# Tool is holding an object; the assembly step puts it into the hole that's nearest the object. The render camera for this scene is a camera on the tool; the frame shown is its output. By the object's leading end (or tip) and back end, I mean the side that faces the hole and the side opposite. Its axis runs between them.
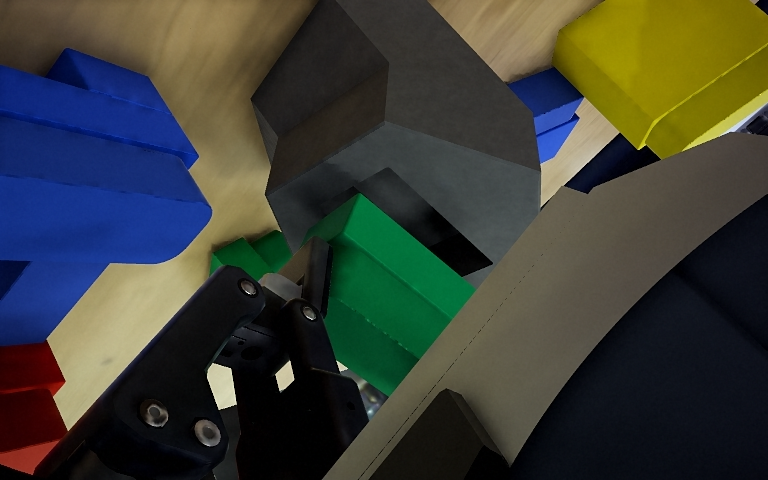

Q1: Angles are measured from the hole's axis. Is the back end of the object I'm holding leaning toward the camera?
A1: Yes.
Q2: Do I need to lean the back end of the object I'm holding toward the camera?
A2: No.
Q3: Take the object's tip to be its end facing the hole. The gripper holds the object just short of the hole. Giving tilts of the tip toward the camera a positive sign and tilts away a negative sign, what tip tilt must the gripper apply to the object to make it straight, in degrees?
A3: +4°
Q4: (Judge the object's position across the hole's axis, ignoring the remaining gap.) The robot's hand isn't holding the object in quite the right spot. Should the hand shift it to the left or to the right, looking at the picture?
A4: It should shift it to the right.
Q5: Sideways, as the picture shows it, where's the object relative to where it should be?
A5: Too far left
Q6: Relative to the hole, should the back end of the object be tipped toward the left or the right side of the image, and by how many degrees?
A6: Toward the right side, 12 degrees
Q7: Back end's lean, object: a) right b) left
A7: b
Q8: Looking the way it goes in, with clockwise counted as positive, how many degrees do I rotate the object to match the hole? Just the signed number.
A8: +10
